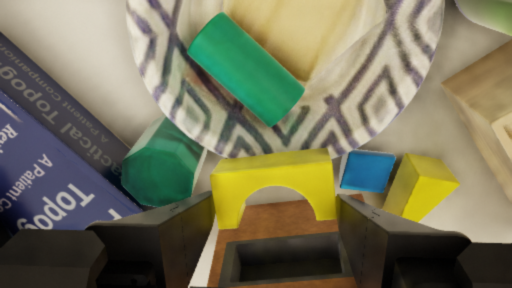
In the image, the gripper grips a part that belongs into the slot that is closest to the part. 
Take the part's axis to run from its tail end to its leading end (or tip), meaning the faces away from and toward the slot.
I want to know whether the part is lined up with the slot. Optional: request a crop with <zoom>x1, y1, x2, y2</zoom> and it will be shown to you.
<zoom>190, 38, 440, 288</zoom>
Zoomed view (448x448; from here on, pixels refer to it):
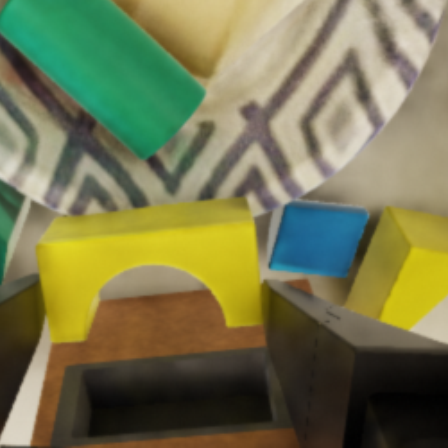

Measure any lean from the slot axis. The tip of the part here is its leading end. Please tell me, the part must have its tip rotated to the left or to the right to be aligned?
To the right.

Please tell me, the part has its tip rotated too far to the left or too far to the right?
Too far to the left.

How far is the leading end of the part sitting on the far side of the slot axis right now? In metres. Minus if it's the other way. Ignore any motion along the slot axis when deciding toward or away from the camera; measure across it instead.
0.0007

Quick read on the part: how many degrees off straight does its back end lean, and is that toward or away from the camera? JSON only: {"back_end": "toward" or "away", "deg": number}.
{"back_end": "away", "deg": 12.2}

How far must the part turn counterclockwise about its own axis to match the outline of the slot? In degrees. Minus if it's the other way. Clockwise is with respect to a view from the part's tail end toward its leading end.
0.7
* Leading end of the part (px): [158, 314]
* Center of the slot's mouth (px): [172, 393]
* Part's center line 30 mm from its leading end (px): [145, 219]
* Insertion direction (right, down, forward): [0.16, 0.89, 0.43]
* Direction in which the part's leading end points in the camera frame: [0.14, 0.96, 0.23]
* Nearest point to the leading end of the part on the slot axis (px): [159, 315]
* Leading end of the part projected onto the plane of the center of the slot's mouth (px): [171, 392]
